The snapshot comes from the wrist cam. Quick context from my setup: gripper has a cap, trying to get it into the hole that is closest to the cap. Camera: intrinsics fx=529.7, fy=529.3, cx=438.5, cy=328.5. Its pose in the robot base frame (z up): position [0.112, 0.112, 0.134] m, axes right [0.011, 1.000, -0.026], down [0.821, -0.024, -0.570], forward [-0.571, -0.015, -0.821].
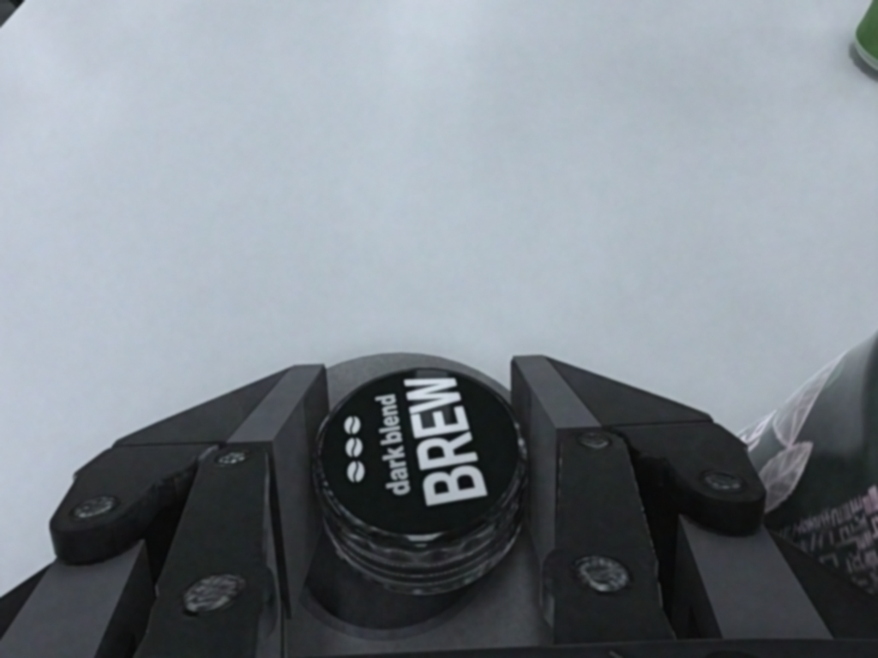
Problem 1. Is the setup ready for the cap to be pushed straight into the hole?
No. Tilt the cap's back end 4 degrees left and 12 degrees to the near side, pivoting on its lower end. Move the cap 0.71 cm left and 0.23 cm to the far side. Then push it straight in.
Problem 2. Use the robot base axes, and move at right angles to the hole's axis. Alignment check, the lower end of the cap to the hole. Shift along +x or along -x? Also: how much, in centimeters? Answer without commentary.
-x, 0.03 cm
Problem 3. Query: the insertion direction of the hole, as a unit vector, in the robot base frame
[0.00, 0.00, -1.00]
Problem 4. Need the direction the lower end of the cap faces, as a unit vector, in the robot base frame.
[0.22, 0.00, -0.97]
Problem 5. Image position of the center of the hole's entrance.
[390, 506]
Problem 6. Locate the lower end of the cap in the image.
[424, 495]
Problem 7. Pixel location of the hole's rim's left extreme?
[282, 538]
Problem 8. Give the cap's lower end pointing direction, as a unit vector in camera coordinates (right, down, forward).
[0.03, 0.74, 0.67]
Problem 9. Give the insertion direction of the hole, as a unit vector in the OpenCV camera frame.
[0.03, 0.57, 0.82]
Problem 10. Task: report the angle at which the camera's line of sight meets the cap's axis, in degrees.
30 degrees
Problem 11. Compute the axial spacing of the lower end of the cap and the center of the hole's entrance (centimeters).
0.82 cm
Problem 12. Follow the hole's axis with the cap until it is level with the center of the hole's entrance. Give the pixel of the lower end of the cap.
[426, 507]
